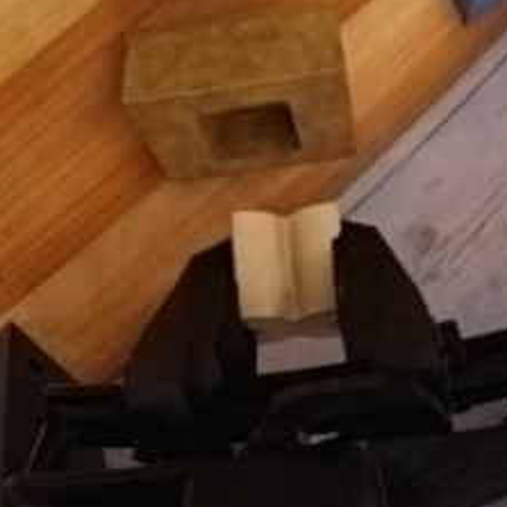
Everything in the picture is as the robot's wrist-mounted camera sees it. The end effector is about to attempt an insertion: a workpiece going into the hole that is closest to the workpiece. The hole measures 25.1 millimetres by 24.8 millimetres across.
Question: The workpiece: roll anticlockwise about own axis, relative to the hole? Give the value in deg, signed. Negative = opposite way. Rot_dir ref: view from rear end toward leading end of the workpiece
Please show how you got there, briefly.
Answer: Across its leading end, its midline runs from (234, 233) to (335, 223)
Matched to the hole, that would run from (235, 235) to (335, 220)
So it's rolled about 7° clockwise
=> -7
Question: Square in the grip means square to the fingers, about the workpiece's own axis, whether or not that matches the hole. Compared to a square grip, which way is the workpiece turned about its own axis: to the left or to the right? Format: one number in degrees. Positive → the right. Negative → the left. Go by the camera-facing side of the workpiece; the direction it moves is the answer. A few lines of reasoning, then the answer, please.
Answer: Across its leading end, its midline runs from (234, 233) to (335, 223)
Square in the fingers, that would run from (235, 235) to (335, 220)
So it's rolled about 8° to the right
=> 8
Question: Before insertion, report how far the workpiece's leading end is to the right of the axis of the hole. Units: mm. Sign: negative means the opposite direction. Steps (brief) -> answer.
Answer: Leading end at (285, 228), hole at (249, 133)
Gap along the axis ≈ 31.2 mm
Pushed straight in, it lands at (275, 123)
Its miss has a component of 26.5 px to the right
Scale that way ≈ 3.71 px/mm
Offset = 26.5 / 3.71 = 7.1 mm
=> 7.1
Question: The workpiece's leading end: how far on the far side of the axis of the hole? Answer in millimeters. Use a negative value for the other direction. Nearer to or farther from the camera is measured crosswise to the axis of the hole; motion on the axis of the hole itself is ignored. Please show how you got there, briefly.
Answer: Leading end at (285, 228), hole at (249, 133)
Gap along the axis ≈ 31.2 mm
Pushed straight in, it lands at (275, 123)
Its miss has a component of 8.3 px nearer to the camera
Scale that way ≈ 2.05 px/mm
Offset = 8.3 / 2.05 = 4.0 mm
=> -4.0
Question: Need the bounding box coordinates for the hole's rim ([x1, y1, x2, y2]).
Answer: [193, 100, 301, 162]
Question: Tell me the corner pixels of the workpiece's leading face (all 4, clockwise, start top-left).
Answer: (229, 211), (337, 201), (334, 242), (239, 251)
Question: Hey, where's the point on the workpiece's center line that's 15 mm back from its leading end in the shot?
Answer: (291, 286)
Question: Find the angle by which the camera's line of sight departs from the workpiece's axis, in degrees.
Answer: 66
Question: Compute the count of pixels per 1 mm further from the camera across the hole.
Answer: 2.0
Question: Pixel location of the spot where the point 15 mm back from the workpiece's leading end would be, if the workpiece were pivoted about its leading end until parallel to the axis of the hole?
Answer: (290, 286)
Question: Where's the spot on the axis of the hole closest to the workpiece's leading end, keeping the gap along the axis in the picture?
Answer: (256, 237)
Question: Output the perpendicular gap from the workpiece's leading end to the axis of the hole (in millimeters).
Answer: 8.2
